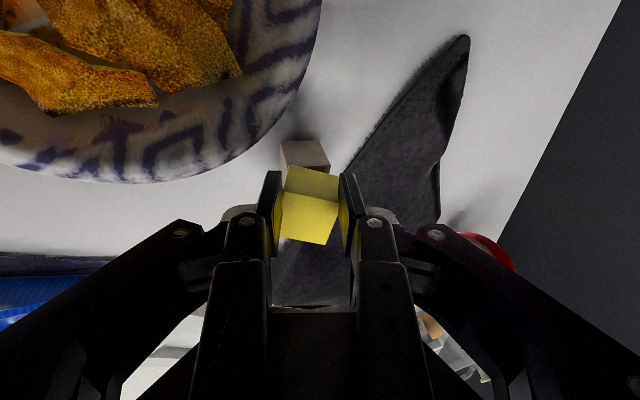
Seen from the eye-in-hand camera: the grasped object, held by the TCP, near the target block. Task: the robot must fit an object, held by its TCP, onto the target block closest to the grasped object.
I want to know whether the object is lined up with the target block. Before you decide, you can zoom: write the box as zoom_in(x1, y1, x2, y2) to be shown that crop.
zoom_in(250, 130, 360, 240)
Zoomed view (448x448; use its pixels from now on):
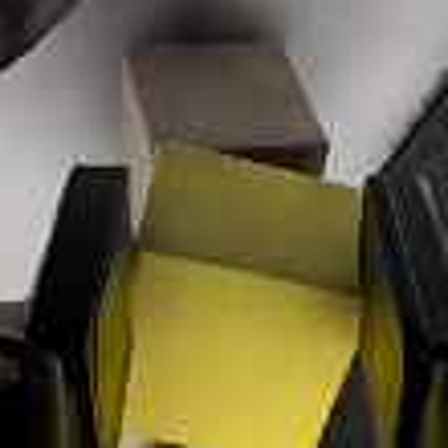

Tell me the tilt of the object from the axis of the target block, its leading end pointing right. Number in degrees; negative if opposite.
11

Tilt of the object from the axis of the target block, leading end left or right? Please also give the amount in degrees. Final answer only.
right, 11°

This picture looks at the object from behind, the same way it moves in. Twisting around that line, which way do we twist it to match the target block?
Counterclockwise.

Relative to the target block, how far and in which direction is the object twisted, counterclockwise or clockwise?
It's twisted 9° clockwise.

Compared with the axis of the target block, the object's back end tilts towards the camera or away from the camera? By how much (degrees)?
towards, 15°

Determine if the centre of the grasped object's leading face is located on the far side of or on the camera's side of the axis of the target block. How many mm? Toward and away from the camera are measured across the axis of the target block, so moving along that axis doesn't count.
far side, 1.1 mm

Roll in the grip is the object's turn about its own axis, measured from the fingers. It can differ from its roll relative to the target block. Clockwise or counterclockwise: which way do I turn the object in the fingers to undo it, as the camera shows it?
counterclockwise

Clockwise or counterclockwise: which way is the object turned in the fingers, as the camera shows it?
clockwise

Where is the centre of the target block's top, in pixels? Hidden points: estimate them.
(236, 207)

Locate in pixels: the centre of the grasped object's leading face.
(236, 248)

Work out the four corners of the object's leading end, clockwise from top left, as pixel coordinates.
(157, 136), (363, 186), (304, 346), (116, 306)

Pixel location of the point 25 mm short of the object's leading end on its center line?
(236, 351)

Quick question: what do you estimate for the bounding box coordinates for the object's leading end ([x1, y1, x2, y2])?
[116, 136, 363, 346]

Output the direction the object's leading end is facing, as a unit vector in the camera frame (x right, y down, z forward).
[-0.04, -0.55, 0.83]

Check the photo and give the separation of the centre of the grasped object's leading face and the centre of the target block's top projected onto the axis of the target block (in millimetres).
7.1 mm

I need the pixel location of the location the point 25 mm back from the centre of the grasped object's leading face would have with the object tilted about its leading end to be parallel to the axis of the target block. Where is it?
(285, 373)

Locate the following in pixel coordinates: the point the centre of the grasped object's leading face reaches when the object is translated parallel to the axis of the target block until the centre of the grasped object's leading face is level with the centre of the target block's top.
(224, 217)
